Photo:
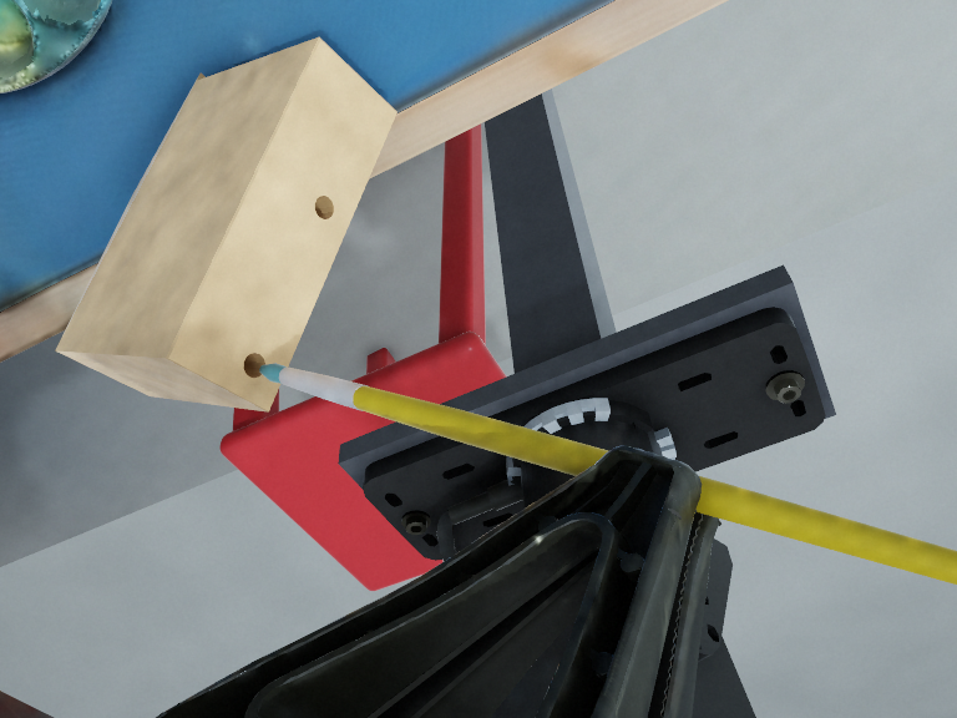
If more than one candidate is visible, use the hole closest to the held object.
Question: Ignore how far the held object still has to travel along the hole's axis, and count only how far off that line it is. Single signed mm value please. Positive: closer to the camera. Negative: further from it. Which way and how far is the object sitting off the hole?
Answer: -1.4
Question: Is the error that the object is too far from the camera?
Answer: Yes
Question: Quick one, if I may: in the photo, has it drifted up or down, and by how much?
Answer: Down, 0.8 mm
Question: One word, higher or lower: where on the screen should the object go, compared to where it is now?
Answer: higher
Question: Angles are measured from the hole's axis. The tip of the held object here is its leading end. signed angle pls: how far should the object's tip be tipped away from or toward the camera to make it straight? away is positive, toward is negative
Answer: -5.3°
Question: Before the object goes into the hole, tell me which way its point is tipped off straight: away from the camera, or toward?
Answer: Away
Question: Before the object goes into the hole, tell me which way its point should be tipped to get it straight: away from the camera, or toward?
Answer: Toward
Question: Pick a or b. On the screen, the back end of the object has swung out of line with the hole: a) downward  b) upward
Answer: a
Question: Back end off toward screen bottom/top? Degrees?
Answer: Toward screen bottom, 5.7°
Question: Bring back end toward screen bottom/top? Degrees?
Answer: Toward screen top, 5.7°
